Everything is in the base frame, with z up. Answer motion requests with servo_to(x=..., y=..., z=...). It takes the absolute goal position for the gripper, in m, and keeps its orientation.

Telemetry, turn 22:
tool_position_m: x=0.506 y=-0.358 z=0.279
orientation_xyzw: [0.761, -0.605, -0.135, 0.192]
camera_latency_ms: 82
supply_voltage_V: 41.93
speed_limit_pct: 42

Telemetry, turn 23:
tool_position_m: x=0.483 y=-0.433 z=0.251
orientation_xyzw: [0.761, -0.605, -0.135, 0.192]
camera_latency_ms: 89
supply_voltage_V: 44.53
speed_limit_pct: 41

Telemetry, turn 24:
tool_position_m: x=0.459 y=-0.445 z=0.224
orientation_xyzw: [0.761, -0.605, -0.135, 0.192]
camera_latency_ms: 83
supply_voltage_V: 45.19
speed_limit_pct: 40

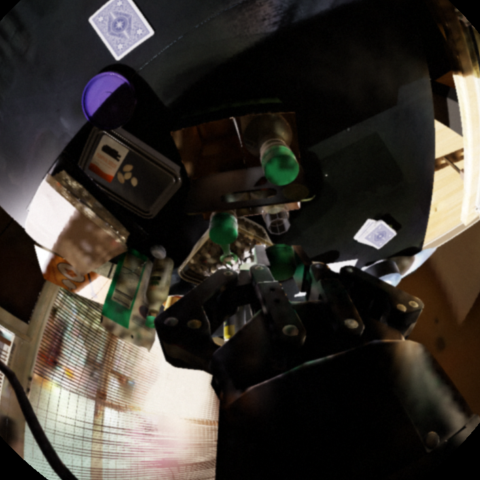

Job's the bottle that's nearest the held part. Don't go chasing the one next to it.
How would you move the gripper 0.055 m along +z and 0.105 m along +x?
servo_to(x=0.564, y=-0.445, z=0.279)
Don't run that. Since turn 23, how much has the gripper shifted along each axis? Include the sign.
x=-0.024 y=-0.012 z=-0.027
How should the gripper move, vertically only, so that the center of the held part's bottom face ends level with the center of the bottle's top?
servo_to(x=0.459, y=-0.445, z=0.196)
